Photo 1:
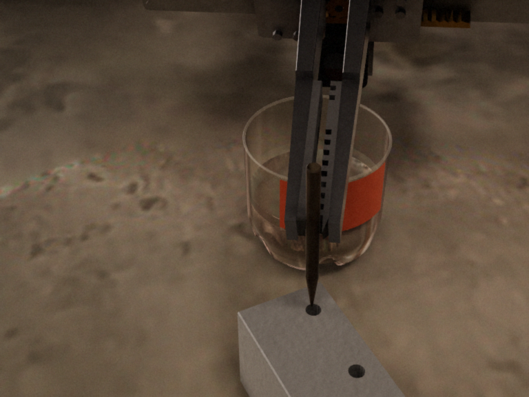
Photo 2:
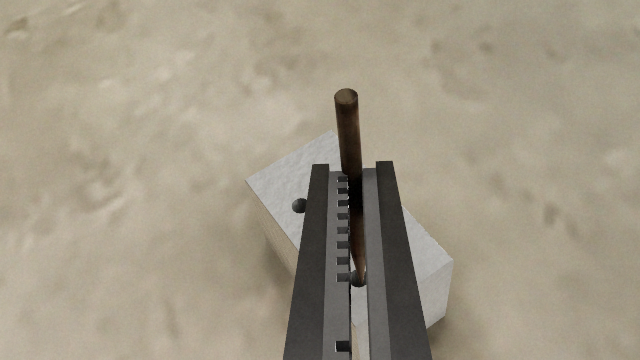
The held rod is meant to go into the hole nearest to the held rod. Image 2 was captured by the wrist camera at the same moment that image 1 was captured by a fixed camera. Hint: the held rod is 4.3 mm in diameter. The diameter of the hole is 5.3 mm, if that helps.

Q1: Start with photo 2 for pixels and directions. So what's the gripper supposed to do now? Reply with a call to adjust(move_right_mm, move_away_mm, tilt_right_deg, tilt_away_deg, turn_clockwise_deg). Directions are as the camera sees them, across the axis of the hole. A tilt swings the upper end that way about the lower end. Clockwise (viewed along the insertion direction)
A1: adjust(-0.6, 1.6, -1, -5, 0)
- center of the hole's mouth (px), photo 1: [313, 309]
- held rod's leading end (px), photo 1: [311, 305]
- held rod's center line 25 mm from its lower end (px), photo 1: [312, 257]
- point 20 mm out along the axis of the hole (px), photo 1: [315, 268]
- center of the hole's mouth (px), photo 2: [358, 278]
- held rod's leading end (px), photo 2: [361, 283]
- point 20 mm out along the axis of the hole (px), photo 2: [354, 240]
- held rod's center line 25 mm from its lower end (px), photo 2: [356, 226]
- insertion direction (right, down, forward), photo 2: [0.11, 0.58, 0.81]
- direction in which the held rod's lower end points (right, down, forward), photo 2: [0.10, 0.65, 0.75]
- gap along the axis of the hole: 0.3 mm
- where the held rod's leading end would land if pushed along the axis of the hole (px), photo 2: [361, 283]
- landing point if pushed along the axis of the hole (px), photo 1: [311, 306]
